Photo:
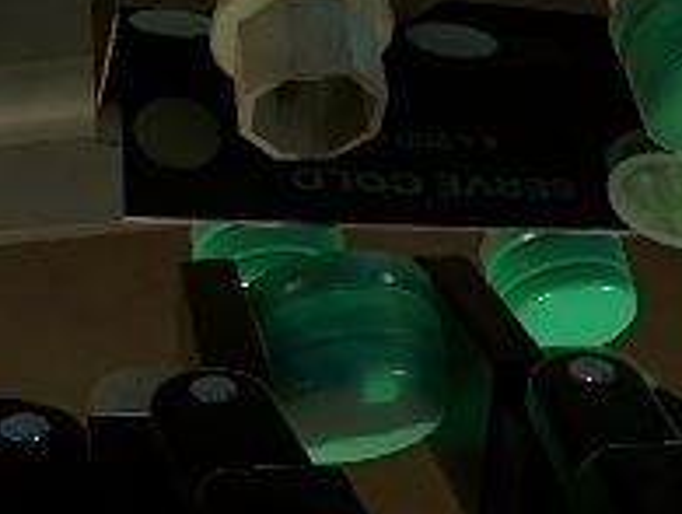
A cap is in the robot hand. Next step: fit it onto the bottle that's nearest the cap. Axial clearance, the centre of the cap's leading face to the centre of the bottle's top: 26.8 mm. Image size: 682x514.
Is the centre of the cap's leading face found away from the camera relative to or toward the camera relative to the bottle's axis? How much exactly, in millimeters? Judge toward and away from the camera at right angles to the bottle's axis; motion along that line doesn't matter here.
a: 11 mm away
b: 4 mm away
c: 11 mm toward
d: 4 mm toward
b

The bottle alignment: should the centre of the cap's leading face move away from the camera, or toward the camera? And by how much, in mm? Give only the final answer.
Toward, 4 mm

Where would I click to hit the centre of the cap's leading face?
(332, 302)

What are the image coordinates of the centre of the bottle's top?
(313, 115)

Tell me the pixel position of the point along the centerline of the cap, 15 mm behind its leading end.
(345, 410)

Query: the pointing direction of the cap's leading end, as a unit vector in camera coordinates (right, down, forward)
[-0.03, -0.79, 0.62]

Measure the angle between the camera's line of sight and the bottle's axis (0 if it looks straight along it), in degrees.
51 deg

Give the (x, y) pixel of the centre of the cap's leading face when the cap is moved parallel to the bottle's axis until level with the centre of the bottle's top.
(310, 135)
